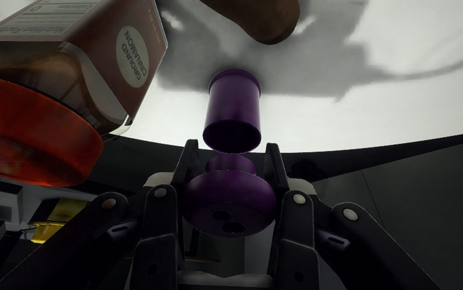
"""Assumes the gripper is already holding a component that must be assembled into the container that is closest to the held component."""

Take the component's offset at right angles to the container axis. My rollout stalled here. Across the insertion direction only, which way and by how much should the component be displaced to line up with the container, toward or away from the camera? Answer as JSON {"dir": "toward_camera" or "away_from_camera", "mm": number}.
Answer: {"dir": "away_from_camera", "mm": 12.4}
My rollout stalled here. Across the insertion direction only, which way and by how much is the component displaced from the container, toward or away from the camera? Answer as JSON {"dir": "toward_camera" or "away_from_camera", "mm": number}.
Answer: {"dir": "toward_camera", "mm": 12.4}
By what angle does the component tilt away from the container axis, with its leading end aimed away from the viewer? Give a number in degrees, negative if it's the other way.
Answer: +13
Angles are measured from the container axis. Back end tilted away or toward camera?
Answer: toward
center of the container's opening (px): [231, 139]
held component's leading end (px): [230, 171]
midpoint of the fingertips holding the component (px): [231, 151]
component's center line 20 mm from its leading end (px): [229, 203]
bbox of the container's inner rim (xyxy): [204, 121, 259, 153]
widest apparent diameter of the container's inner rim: 54 px
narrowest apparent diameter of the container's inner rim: 32 px
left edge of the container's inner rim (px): [204, 137]
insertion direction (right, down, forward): [0.05, -0.82, 0.57]
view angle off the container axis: 54°
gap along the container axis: 32.0 mm
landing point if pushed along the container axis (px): [232, 128]
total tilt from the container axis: 13°
